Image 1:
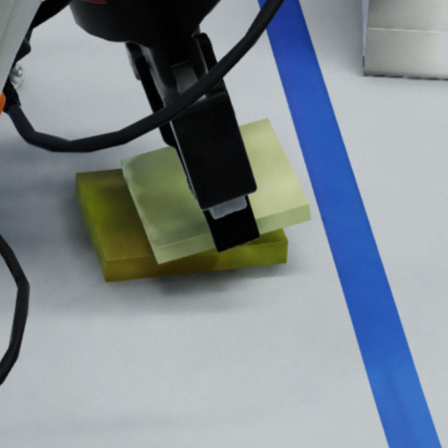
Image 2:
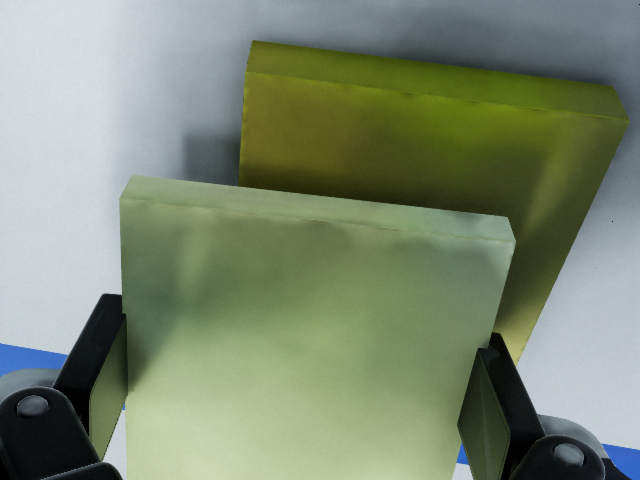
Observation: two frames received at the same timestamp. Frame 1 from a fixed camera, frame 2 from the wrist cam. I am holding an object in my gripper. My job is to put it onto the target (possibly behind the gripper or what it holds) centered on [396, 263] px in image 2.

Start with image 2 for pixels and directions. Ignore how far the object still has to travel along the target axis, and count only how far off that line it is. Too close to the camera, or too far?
Too far.
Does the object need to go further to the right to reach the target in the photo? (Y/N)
Y
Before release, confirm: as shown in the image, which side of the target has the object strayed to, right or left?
Left
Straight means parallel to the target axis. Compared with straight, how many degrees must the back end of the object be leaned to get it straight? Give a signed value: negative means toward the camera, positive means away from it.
+12°
